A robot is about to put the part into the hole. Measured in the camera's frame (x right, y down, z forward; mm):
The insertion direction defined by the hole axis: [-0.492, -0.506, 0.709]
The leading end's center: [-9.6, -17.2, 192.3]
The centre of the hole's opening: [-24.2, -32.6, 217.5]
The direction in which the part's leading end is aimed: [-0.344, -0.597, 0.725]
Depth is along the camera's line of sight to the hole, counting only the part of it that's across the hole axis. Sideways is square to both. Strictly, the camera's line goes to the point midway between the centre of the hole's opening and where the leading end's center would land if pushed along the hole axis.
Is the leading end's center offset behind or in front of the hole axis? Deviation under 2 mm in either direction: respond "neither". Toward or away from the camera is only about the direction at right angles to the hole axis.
In front
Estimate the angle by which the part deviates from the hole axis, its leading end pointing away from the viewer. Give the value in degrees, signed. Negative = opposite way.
2.6
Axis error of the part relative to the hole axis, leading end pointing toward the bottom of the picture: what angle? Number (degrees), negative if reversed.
-9.6
